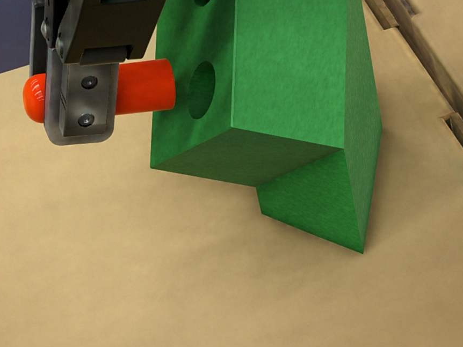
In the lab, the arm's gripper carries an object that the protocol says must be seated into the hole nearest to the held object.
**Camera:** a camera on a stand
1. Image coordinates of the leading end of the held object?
[169, 83]
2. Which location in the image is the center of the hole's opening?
[201, 90]
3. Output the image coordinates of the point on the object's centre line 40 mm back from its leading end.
[48, 97]
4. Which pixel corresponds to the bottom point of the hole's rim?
[195, 119]
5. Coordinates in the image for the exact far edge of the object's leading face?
[163, 81]
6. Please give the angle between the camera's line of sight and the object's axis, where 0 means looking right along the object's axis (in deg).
77°
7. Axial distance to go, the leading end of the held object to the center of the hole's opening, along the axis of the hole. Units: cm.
0.80 cm
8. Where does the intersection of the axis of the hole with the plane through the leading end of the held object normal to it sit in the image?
[179, 85]
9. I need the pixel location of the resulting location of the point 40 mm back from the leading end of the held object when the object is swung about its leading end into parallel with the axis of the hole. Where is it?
[56, 61]
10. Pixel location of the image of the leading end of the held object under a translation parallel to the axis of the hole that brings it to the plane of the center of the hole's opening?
[191, 88]
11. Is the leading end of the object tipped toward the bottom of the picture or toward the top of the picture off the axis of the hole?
up
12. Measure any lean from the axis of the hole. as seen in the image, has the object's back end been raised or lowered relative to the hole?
it's been lowered.
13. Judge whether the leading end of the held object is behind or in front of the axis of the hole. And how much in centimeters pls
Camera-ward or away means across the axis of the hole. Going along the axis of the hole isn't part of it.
behind, 0.77 cm
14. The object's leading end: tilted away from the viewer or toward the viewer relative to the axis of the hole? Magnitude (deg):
toward, 11°
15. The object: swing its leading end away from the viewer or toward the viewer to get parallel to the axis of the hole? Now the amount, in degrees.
away, 11°
